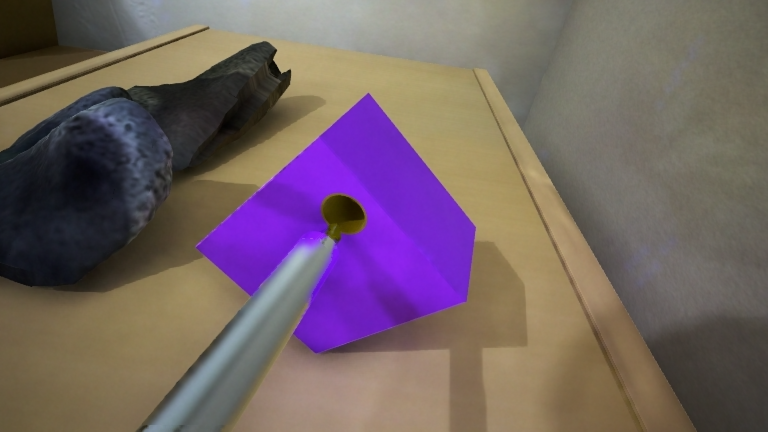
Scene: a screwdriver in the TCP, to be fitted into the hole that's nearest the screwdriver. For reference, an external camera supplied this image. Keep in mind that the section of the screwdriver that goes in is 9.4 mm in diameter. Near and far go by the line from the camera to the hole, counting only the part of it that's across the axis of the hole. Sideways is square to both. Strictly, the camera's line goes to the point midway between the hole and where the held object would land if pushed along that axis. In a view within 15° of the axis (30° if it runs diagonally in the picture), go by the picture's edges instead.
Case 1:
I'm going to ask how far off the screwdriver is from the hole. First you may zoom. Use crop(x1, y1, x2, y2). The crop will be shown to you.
crop(250, 120, 440, 310)
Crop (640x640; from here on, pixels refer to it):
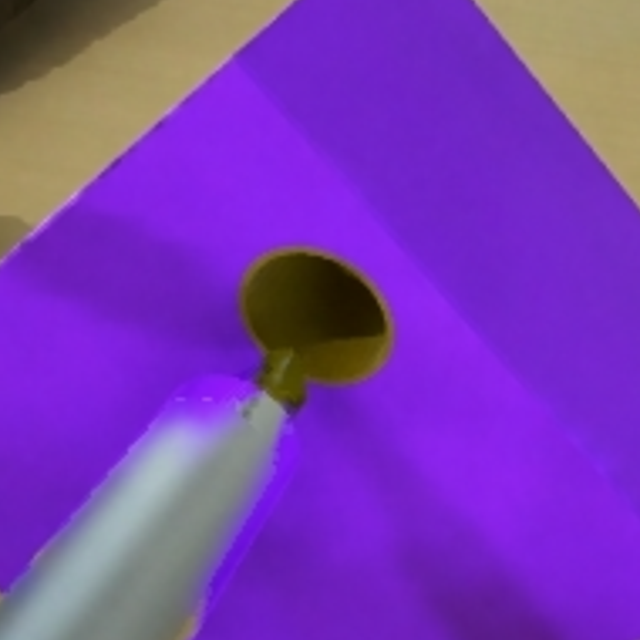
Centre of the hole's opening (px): [315, 318]
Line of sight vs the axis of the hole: 41°
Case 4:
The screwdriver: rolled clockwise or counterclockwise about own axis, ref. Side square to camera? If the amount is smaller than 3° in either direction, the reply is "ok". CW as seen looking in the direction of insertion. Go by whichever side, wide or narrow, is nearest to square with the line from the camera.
Clockwise
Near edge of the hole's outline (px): [347, 269]
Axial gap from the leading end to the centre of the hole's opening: 1.1 mm
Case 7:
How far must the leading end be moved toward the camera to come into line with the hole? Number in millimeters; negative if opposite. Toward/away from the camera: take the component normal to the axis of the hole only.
+3.1
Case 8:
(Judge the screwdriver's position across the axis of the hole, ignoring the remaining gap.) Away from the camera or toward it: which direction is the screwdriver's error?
Away from the camera.
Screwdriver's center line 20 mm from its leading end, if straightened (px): [165, 544]
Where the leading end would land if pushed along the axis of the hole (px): [298, 345]
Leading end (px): [292, 354]
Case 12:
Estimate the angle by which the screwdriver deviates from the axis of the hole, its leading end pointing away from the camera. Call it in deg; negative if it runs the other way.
+8
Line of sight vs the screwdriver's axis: 35°
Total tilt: 8°
